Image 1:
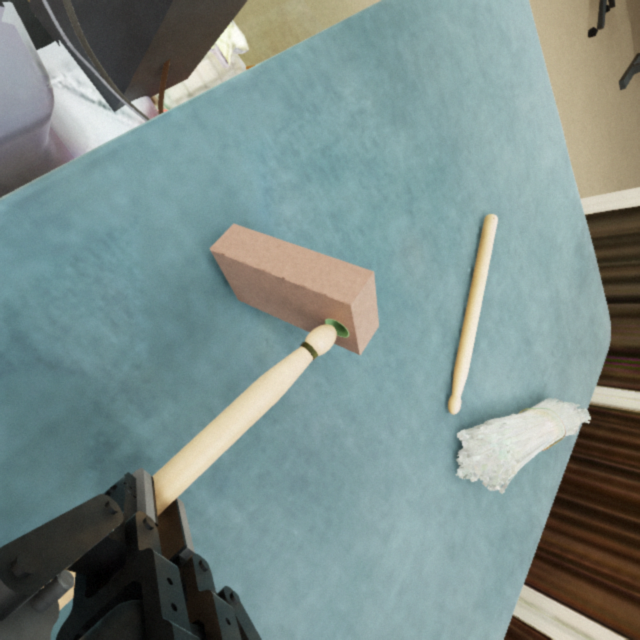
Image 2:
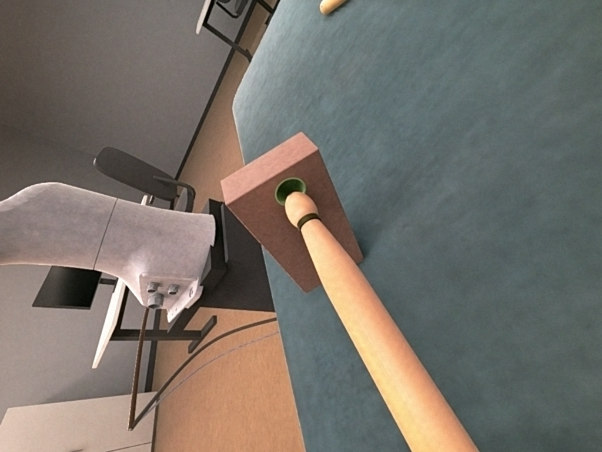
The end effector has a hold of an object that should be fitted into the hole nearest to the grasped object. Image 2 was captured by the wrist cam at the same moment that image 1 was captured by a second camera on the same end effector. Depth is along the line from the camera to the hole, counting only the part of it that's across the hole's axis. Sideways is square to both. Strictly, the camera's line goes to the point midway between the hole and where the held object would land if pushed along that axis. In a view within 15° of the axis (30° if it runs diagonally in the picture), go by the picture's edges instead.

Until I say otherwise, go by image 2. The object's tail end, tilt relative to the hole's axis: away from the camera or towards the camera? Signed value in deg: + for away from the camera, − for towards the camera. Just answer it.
13

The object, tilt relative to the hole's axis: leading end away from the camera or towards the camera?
Towards

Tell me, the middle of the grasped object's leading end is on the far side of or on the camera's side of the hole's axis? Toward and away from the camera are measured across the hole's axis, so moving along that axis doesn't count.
Far side

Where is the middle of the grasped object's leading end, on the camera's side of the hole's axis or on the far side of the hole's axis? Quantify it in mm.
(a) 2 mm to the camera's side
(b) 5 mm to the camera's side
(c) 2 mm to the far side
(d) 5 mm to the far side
c
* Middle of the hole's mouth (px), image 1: (336, 328)
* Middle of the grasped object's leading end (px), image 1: (333, 327)
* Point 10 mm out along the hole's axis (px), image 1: (327, 341)
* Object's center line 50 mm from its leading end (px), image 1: (267, 390)
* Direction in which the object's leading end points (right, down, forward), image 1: [0.70, -0.64, 0.31]
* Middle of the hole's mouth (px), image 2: (290, 192)
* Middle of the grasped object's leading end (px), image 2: (292, 195)
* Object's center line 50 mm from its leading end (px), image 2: (343, 281)
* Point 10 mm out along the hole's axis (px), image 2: (297, 203)
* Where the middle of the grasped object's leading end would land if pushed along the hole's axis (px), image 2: (292, 195)
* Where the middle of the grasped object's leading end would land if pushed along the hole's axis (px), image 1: (334, 326)
